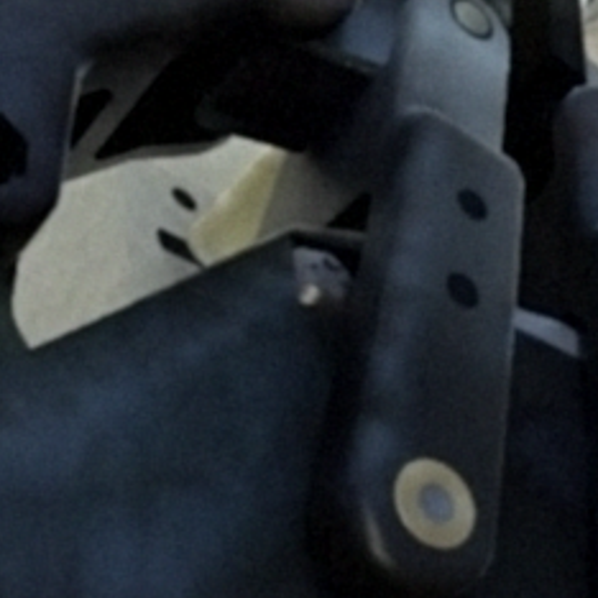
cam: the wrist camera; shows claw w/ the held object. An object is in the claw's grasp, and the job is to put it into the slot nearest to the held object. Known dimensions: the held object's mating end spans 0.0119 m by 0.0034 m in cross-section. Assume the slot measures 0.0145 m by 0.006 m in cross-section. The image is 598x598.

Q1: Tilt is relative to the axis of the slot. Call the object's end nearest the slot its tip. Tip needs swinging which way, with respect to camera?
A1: Toward the camera.

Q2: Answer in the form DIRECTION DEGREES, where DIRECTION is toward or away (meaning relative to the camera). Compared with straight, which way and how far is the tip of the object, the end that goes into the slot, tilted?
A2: away 5

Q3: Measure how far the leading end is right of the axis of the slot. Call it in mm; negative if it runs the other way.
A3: 3.5

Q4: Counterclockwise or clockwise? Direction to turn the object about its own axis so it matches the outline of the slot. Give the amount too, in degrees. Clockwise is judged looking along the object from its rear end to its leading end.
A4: 19 degrees counterclockwise

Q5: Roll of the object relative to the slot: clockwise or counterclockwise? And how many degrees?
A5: 19 degrees clockwise

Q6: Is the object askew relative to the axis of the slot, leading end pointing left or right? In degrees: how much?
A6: 1 degree right

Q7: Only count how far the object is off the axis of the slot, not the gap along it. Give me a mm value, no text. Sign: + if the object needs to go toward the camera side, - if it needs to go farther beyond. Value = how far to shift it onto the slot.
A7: -3.6
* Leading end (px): (208, 264)
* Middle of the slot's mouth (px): (190, 252)
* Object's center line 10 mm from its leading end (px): (240, 228)
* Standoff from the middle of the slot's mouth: 2.8 mm
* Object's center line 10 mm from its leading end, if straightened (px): (243, 227)
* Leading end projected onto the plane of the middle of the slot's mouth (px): (198, 274)
